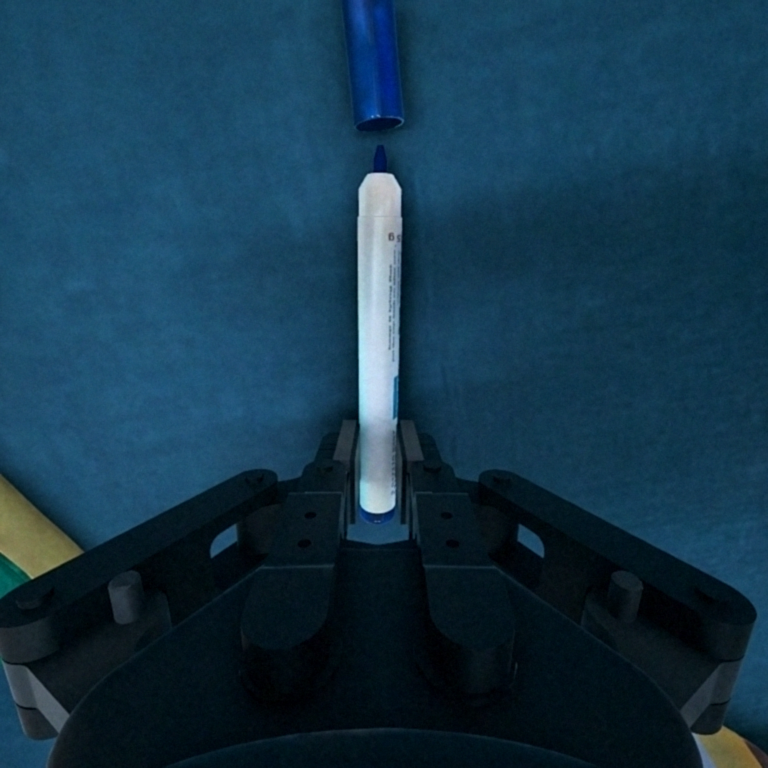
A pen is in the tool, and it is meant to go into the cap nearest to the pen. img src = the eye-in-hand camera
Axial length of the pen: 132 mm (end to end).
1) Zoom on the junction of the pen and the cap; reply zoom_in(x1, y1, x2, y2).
zoom_in(320, 100, 490, 270)
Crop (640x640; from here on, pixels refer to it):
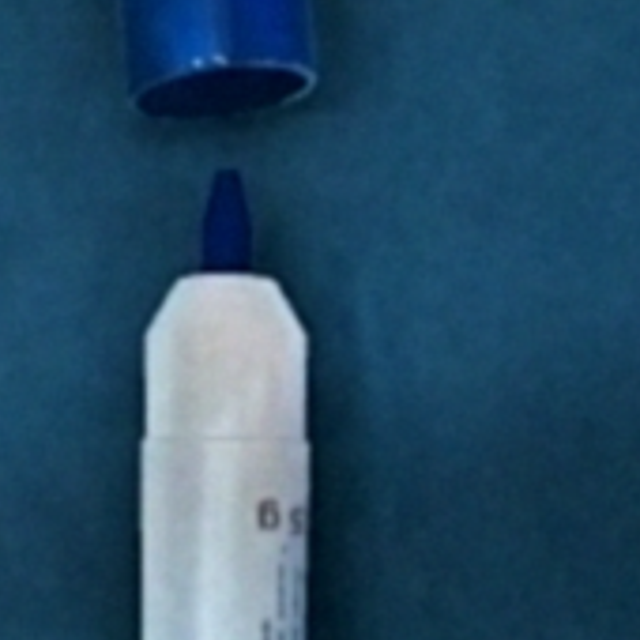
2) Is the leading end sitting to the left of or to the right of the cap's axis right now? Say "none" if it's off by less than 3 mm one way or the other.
none
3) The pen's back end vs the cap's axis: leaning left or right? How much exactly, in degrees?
Left, 6.8°
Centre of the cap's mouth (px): [222, 93]
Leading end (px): [227, 171]
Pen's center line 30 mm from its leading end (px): [224, 565]
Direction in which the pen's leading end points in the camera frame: [0.01, -0.95, -0.32]
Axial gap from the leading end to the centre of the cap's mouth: 5.5 mm
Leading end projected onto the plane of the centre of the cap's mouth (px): [219, 93]
